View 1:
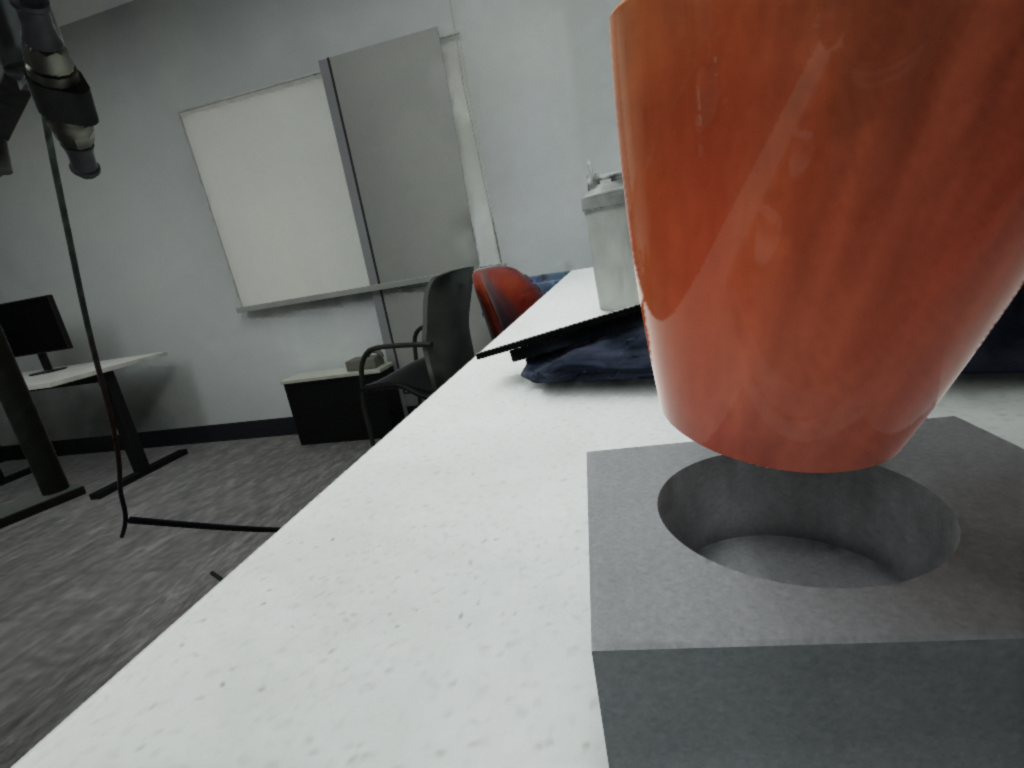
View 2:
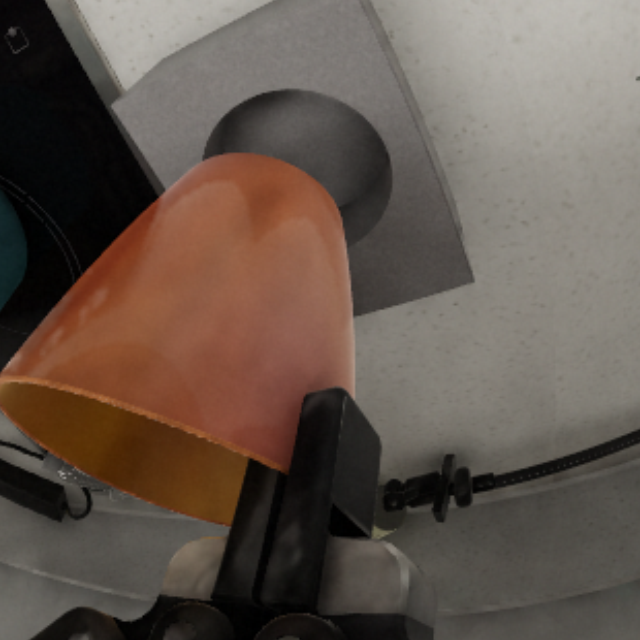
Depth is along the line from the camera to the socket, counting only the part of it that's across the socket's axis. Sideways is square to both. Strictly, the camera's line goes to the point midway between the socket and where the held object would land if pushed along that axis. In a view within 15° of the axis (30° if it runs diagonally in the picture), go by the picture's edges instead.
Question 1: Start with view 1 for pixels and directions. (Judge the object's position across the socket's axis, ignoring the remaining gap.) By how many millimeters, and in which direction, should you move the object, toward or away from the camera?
7 mm away from the camera

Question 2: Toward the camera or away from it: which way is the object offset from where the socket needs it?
Toward

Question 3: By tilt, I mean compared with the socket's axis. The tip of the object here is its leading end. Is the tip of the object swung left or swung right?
It's swung left.

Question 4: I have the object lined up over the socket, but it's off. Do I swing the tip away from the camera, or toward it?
Toward the camera.

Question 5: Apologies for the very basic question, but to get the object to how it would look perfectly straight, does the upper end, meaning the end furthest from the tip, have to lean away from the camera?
Yes

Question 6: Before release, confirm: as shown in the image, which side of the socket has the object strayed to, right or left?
Left
